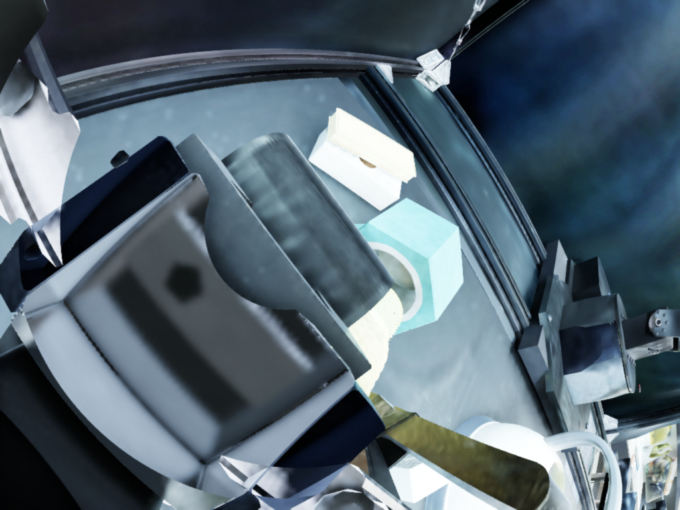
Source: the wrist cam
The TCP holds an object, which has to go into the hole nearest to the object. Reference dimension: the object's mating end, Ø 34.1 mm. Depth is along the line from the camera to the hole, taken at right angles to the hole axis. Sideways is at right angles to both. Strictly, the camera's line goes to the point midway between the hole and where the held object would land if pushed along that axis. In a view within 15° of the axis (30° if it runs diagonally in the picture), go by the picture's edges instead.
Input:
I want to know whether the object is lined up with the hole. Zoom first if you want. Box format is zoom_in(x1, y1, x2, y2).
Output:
zoom_in(320, 190, 490, 360)
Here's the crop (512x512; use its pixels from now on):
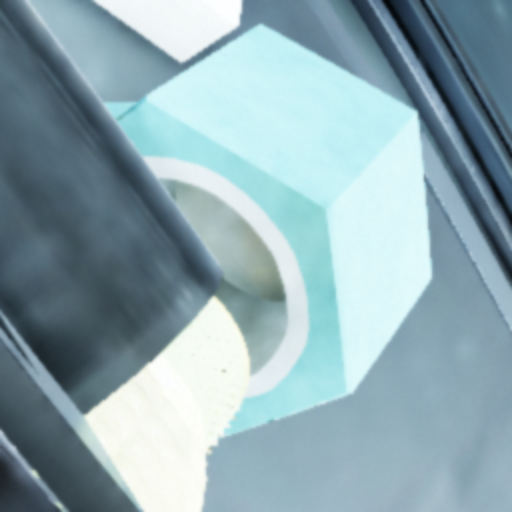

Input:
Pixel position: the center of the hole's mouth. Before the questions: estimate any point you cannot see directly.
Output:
x=183, y=284

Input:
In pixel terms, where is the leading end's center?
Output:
x=161, y=345

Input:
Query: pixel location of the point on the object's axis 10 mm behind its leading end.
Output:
x=121, y=390

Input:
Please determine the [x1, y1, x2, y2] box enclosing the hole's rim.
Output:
[90, 178, 287, 381]

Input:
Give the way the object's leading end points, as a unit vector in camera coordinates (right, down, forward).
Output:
[0.54, -0.42, 0.73]

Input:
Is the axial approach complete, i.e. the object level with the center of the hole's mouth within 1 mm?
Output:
no

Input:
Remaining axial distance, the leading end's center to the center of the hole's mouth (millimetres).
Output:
21.7 mm

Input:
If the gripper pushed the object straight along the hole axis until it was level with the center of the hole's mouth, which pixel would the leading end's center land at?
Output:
x=244, y=264

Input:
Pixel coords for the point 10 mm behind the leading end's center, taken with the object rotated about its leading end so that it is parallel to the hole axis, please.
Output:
x=115, y=389

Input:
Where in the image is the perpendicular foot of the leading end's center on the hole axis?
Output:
x=98, y=362

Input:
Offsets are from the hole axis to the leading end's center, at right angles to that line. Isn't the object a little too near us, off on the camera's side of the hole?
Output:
Yes

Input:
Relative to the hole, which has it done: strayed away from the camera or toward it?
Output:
toward

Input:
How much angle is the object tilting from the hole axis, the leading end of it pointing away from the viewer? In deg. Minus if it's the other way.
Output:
4

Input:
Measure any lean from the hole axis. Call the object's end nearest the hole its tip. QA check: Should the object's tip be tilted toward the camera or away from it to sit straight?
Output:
The tip should be tilted 4° toward the camera.

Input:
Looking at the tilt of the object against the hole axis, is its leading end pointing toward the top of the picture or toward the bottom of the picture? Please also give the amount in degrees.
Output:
up, 3°

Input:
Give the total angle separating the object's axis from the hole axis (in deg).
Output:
5°

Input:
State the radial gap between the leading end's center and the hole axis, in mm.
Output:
12.2 mm
